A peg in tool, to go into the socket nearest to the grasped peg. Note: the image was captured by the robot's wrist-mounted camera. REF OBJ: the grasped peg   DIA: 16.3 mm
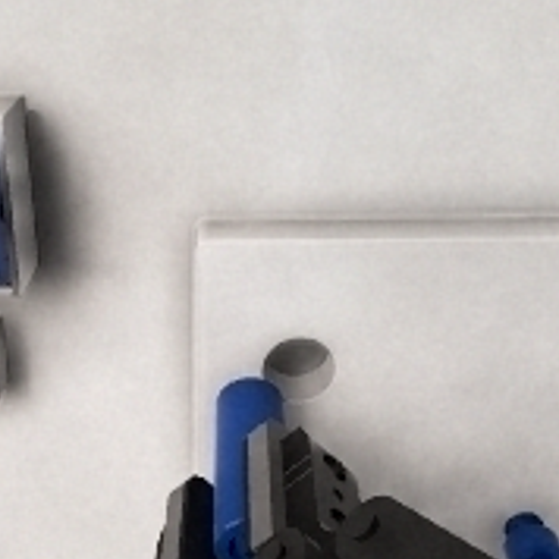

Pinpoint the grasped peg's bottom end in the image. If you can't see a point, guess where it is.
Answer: (249, 404)
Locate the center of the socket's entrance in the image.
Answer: (298, 370)
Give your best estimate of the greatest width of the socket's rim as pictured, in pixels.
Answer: 74 px
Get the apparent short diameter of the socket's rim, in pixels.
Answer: 63 px
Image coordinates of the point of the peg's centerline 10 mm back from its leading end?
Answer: (250, 430)
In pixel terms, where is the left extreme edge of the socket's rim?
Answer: (262, 373)
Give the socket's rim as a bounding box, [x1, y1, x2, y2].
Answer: [262, 338, 335, 402]
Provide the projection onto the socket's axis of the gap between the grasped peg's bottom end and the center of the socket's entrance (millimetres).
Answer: 2.8 mm
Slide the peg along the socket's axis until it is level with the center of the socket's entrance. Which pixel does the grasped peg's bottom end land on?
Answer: (249, 398)
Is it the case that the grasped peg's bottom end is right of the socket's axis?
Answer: No
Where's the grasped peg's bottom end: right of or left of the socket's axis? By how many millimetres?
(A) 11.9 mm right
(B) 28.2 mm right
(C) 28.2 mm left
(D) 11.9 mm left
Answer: D
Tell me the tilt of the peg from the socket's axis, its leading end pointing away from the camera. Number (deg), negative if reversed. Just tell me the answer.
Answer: -6.7
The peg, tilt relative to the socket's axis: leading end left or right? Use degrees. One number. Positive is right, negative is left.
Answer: -0.3
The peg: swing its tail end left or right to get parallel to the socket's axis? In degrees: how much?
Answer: Left, 0.3°
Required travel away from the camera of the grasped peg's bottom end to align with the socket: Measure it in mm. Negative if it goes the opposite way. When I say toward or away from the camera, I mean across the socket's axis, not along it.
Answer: -6.5
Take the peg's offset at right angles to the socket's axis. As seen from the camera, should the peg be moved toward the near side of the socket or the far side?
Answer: near
